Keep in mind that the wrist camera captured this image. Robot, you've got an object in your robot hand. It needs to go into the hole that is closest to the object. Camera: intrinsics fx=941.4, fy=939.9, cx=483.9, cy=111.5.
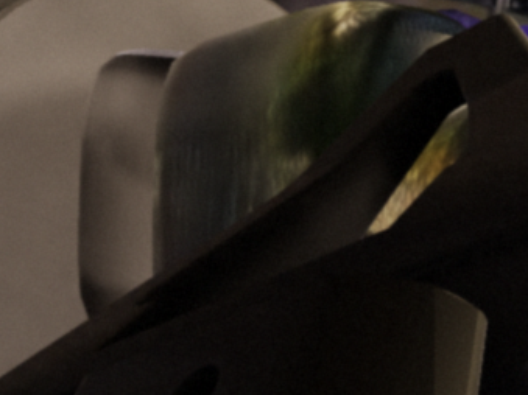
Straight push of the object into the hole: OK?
No. Move the object 0.6 mm down in the image and 6.2 mm closer to the camera. Then slide it straight in.

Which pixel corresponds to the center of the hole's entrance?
x=174, y=195

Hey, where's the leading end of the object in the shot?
x=236, y=194

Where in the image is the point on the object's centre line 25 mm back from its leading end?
x=293, y=195

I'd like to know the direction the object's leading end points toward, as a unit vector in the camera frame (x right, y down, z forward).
[-0.63, 0.06, 0.77]

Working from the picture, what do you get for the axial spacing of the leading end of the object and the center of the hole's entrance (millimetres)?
18.2

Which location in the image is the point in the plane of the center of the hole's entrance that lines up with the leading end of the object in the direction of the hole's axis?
x=202, y=193
